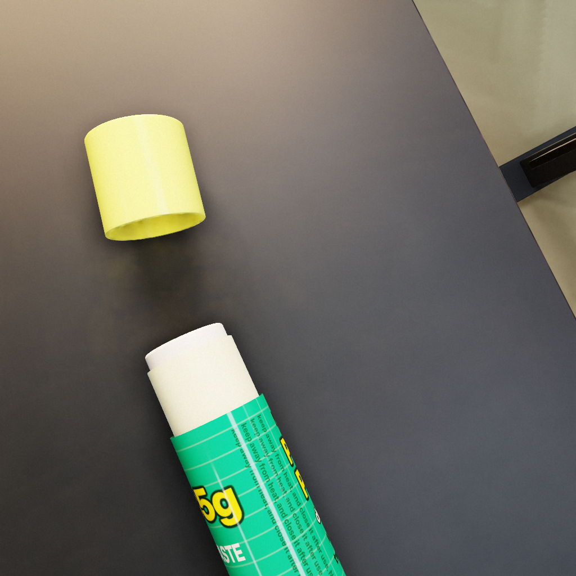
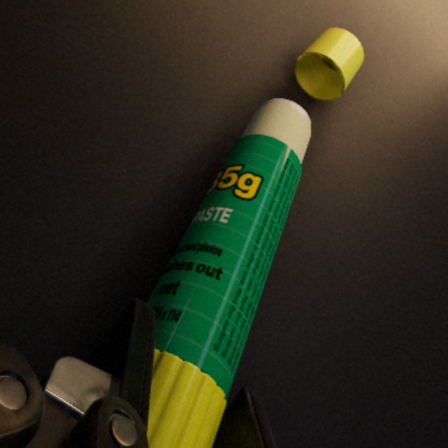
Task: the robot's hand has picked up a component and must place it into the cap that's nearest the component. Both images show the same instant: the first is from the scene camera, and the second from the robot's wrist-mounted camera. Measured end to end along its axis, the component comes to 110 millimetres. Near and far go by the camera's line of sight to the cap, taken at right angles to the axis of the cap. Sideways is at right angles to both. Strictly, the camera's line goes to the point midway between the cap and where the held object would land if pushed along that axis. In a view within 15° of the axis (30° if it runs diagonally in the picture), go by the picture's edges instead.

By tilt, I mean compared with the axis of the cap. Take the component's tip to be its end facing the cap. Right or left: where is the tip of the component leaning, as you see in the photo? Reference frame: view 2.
left
